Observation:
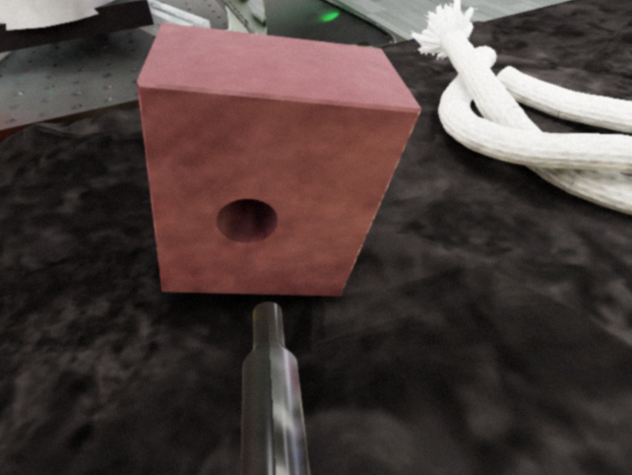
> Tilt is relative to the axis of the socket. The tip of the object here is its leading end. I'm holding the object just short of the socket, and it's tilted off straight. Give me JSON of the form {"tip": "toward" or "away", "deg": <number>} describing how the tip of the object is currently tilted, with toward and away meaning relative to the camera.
{"tip": "away", "deg": 10.7}
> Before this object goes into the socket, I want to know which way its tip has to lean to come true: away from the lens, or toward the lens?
Toward the lens
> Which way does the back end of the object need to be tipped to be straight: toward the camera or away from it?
The back end needs to be tipped away from the camera.
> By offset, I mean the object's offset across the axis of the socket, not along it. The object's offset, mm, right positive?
4 mm
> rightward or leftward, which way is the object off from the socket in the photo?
rightward
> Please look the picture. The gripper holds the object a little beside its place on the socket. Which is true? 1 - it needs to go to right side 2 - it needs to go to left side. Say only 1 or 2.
2
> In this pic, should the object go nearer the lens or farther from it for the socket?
Nearer
